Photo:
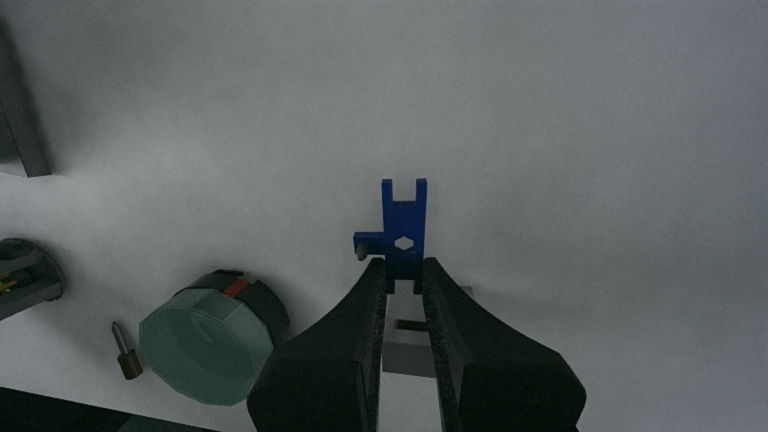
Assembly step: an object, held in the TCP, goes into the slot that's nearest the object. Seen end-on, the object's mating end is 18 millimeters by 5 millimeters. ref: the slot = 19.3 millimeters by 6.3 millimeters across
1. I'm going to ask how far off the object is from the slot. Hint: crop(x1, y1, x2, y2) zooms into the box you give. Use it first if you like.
crop(280, 150, 490, 360)
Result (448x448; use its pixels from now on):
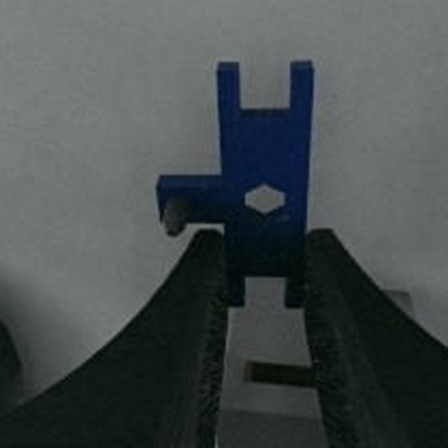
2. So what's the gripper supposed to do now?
Tilt the object's rear end 11° away from the viewer, pivoting on its leading end. Twist it 5° clockwise, as seen from its rear end. Move the object 6.3 mm to the right and 3.3 mm toward the viewer. Then slide it straight in.
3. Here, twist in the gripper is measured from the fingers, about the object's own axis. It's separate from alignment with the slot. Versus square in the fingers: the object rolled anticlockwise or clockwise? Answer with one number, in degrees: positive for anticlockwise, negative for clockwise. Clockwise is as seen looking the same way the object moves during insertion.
-1
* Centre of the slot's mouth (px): [289, 375]
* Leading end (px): [264, 301]
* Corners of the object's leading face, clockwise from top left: [228, 292], [300, 294], [302, 309], [227, 308]
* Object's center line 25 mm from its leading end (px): [264, 220]
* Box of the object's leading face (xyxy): [227, 292, 302, 309]
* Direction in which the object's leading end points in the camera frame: [0.04, 0.87, 0.50]
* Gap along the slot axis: 19.2 mm
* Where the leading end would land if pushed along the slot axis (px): [264, 364]
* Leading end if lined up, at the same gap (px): [290, 310]
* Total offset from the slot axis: 7.1 mm
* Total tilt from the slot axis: 11°
